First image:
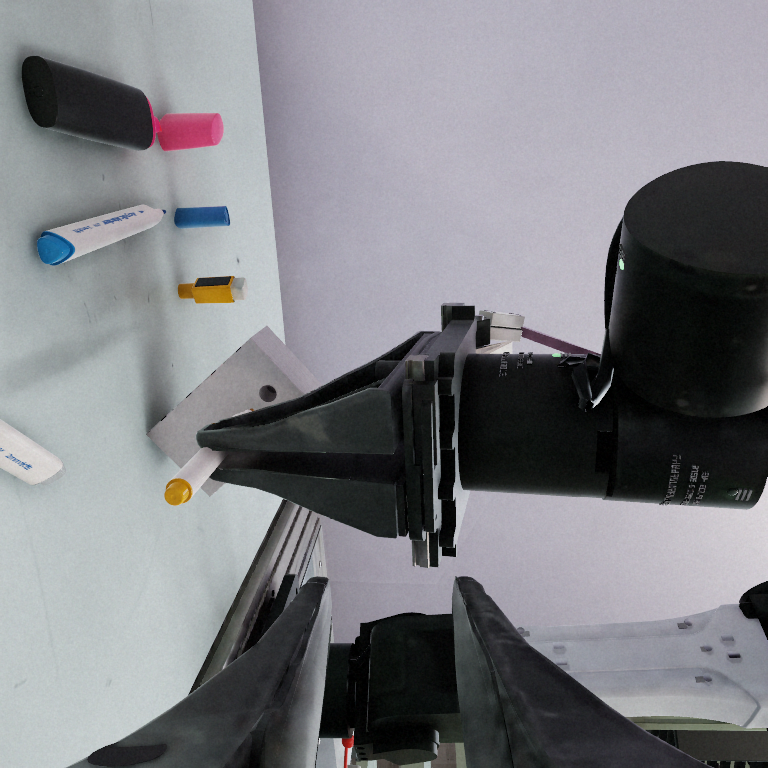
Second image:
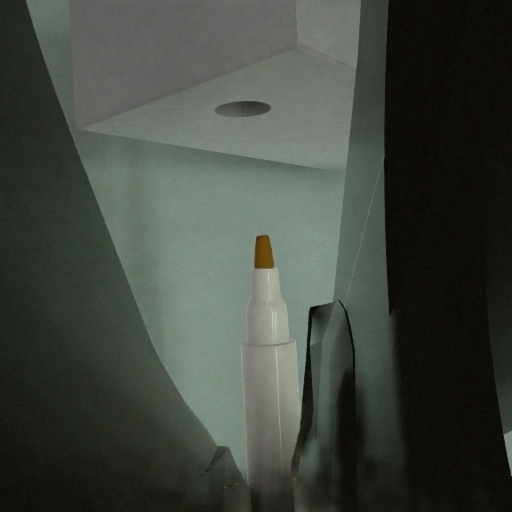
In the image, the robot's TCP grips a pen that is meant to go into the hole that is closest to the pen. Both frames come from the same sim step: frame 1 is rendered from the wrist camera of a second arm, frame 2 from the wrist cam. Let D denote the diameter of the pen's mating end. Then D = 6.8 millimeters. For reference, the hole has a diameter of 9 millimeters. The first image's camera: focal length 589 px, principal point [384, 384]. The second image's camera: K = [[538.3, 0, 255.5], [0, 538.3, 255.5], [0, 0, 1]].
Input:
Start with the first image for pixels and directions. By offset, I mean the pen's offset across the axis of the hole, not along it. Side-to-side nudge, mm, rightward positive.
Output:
2.6 mm
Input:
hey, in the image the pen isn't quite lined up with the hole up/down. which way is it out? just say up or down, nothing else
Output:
down
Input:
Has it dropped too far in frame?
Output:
Yes
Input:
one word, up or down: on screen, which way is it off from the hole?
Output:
down
